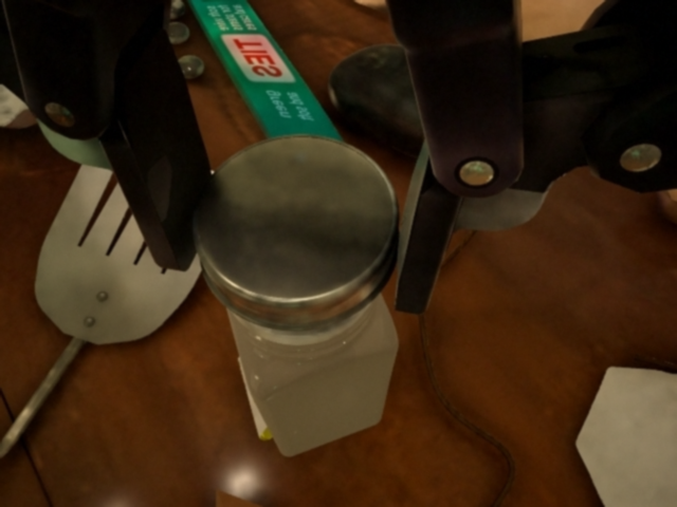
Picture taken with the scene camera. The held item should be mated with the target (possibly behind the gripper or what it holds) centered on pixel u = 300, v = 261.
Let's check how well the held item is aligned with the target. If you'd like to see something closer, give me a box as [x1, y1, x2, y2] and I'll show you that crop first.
[110, 130, 440, 460]
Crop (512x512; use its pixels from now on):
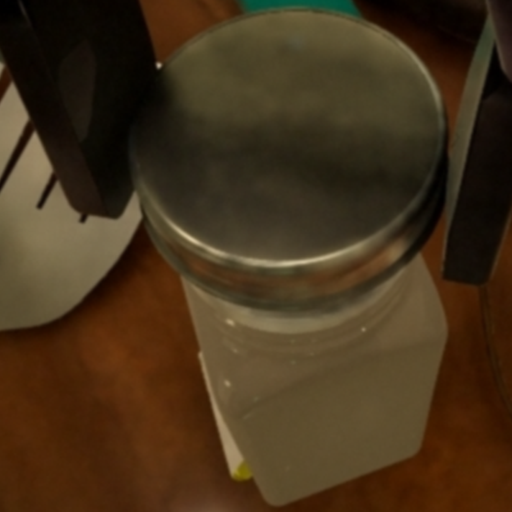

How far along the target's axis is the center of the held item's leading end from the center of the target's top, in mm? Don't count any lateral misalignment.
10.3 mm

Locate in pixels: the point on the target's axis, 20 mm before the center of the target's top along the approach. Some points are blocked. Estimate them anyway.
(285,126)

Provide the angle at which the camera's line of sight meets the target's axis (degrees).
32

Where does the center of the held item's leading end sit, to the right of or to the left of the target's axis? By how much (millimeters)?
0.5 mm right

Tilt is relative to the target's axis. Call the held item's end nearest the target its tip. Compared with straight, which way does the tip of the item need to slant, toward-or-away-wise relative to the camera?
Toward the camera

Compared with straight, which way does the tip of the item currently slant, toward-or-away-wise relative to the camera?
Away from the camera

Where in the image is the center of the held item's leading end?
(294,168)

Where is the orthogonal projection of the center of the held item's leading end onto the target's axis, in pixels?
(290,166)

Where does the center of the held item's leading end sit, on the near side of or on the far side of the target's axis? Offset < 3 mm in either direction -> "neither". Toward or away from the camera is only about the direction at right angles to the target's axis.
neither

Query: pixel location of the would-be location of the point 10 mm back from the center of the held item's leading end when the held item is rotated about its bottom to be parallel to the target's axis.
(290,127)

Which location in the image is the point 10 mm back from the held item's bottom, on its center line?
(288,129)

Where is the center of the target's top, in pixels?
(294,203)

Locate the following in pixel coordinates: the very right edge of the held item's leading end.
(447,150)

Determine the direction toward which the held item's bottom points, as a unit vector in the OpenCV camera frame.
[0.02, 0.50, 0.86]

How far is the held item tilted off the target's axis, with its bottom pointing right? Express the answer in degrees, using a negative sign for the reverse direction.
2

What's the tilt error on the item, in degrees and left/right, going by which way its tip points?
2° right

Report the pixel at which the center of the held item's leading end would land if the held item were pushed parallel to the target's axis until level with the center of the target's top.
(298,205)
